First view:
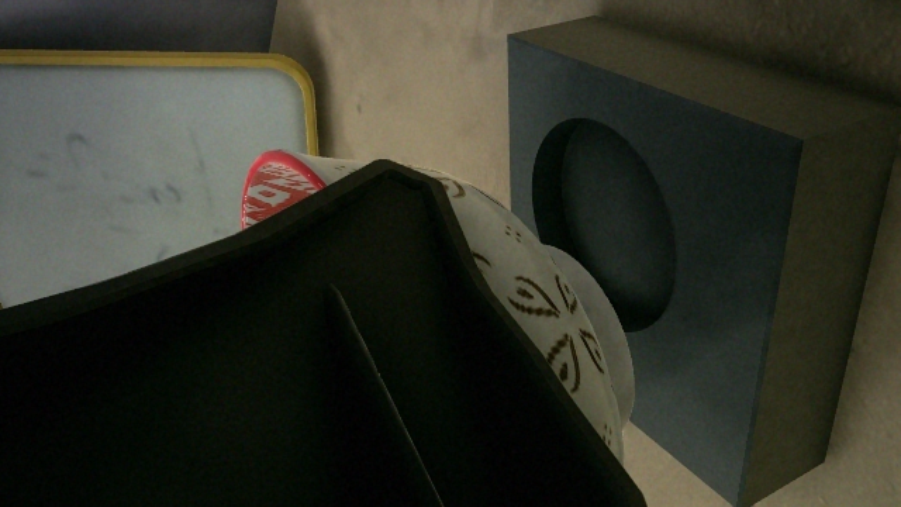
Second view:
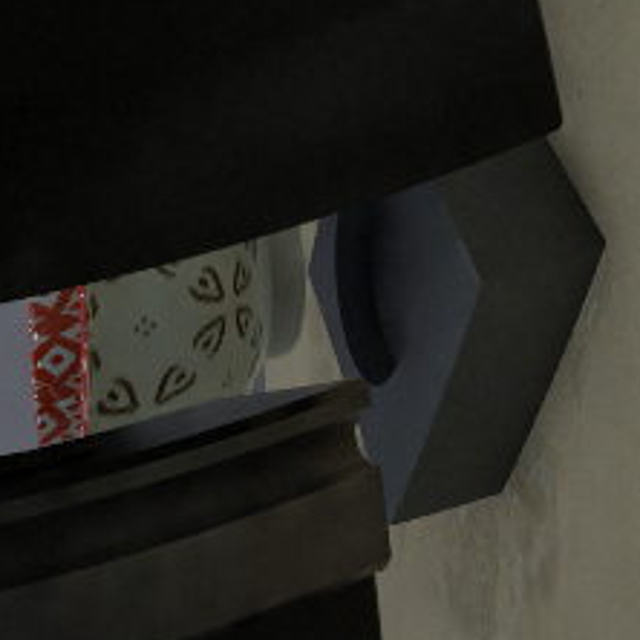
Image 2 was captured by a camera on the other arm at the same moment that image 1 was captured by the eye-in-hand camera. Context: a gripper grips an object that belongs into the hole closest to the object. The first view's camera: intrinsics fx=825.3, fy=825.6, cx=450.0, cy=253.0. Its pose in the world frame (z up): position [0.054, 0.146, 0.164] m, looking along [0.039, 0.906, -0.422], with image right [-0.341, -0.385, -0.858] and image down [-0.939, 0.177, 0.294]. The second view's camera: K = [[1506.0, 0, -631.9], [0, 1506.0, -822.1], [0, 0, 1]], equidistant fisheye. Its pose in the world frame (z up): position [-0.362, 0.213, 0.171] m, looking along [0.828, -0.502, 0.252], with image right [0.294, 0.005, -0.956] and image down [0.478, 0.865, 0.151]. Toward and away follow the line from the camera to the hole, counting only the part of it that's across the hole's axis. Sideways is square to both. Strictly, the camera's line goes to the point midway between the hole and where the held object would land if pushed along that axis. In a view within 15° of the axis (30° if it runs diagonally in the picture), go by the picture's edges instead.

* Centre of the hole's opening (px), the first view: (596, 227)
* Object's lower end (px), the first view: (567, 341)
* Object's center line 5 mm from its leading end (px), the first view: (550, 348)
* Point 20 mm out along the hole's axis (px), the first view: (536, 248)
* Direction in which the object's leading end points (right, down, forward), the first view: [0.86, -0.28, 0.42]
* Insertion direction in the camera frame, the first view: [0.86, -0.29, 0.42]
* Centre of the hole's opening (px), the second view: (368, 281)
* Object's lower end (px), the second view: (281, 264)
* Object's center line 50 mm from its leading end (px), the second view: (86, 302)
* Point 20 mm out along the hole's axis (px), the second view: (297, 298)
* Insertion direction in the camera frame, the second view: [0.96, -0.15, -0.25]
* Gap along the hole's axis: 30.8 mm
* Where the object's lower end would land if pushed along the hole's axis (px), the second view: (395, 236)
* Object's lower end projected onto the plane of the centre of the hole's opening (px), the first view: (665, 300)
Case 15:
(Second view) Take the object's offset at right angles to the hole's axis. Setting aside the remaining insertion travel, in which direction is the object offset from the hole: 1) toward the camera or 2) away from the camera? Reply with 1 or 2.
1
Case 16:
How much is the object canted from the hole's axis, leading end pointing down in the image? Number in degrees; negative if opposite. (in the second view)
0
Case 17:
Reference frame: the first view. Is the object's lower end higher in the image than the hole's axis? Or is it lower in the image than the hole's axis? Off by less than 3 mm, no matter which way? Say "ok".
Lower
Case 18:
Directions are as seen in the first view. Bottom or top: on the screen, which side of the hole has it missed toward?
bottom
